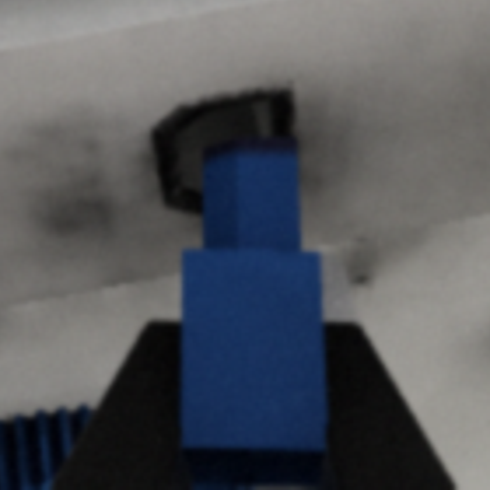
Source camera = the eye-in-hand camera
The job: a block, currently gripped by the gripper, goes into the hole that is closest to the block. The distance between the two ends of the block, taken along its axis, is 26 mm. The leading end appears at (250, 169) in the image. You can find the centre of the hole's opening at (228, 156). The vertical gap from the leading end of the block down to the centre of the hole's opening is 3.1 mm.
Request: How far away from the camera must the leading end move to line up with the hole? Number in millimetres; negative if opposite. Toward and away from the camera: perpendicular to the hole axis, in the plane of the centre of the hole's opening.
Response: 2.0

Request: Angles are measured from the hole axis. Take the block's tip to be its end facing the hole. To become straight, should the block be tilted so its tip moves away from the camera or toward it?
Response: It should be tilted so its tip moves away from the camera.

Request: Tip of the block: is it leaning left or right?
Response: Right.

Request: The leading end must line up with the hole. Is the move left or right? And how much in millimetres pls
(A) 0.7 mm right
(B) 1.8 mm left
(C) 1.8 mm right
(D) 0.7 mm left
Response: B

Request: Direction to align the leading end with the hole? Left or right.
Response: left
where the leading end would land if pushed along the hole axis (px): (243, 141)
